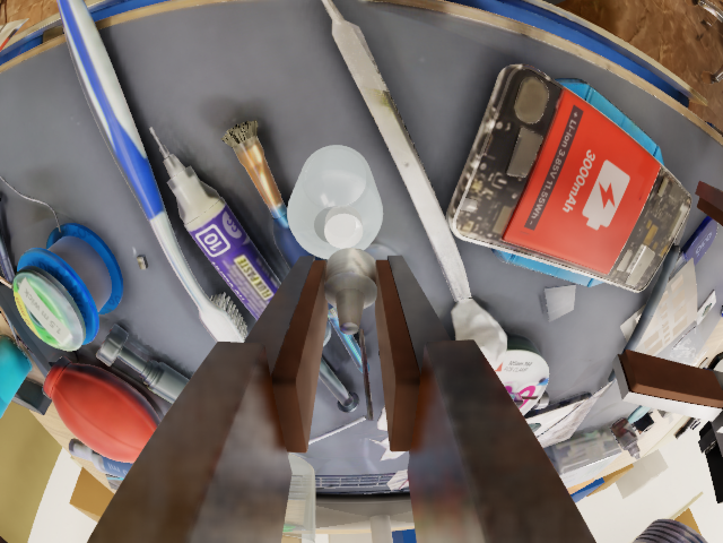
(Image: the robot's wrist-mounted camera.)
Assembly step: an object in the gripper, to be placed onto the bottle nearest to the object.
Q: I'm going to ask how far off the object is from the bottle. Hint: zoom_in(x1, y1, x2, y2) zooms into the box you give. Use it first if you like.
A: zoom_in(270, 200, 480, 410)
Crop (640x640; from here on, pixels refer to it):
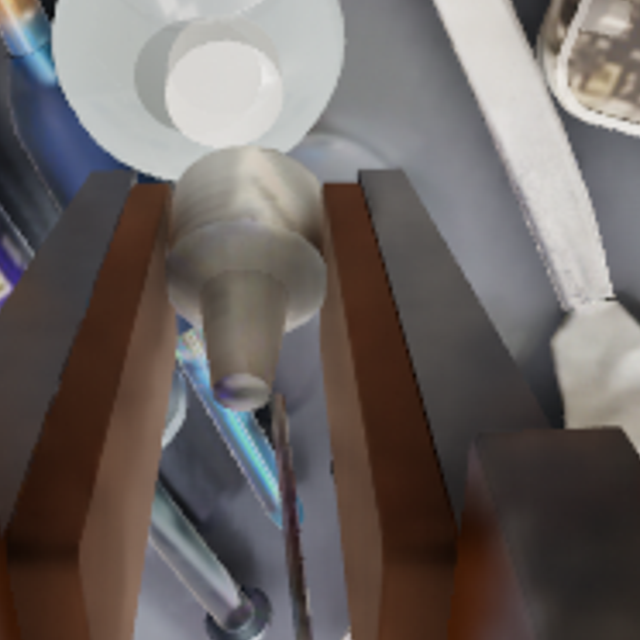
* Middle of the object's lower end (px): (248, 207)
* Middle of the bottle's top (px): (225, 95)
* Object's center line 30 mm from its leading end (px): (235, 518)
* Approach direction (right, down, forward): [-0.07, -0.53, 0.85]
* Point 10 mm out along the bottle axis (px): (228, 154)
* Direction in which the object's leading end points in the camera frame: [0.01, -0.66, 0.75]
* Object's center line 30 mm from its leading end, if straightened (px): (273, 470)
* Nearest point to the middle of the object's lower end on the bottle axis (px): (225, 110)
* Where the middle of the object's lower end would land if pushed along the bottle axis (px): (247, 191)
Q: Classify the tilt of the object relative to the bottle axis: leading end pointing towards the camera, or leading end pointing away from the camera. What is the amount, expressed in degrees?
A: Towards, 9 degrees
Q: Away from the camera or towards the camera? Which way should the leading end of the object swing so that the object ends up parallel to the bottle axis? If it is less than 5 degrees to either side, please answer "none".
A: Away
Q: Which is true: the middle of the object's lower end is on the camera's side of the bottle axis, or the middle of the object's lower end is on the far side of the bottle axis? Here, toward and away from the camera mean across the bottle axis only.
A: Far side
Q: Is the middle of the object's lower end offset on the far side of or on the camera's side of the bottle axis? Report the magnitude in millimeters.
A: Far side, 9 mm
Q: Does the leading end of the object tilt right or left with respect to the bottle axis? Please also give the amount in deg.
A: Right, 5 degrees
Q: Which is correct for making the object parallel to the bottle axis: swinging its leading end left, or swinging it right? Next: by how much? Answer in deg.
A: Left, 5 degrees
